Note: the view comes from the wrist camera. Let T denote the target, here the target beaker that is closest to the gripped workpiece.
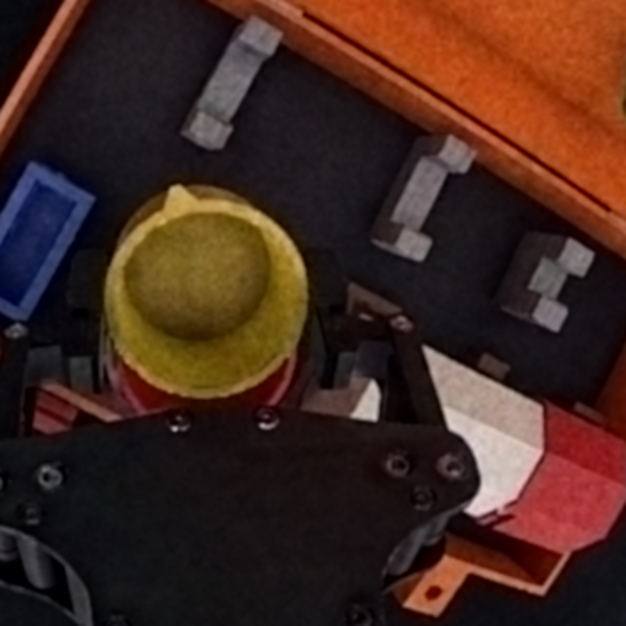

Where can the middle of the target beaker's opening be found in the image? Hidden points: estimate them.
(207,354)
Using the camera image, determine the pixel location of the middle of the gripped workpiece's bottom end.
(196,268)
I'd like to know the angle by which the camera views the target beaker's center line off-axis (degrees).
17 degrees
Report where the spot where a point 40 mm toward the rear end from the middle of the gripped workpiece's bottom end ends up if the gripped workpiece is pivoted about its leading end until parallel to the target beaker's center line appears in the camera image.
(219,293)
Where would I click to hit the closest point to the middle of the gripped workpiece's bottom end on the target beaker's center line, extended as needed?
(212,362)
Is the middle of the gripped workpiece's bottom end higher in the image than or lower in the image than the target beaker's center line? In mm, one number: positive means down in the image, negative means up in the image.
-28.3
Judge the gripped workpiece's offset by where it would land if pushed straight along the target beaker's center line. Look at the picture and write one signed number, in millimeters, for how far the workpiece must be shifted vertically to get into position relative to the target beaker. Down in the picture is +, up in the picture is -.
+28.3 mm
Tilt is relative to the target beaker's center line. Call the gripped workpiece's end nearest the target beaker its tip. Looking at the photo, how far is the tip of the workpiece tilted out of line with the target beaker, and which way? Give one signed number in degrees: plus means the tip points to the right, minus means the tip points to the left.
4°
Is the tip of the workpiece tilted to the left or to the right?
The tip is tilted to the right.
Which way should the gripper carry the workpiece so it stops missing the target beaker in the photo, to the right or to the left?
It should carry it to the right.
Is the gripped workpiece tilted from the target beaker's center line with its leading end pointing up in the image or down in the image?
Up
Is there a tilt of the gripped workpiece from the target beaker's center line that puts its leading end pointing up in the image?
Yes
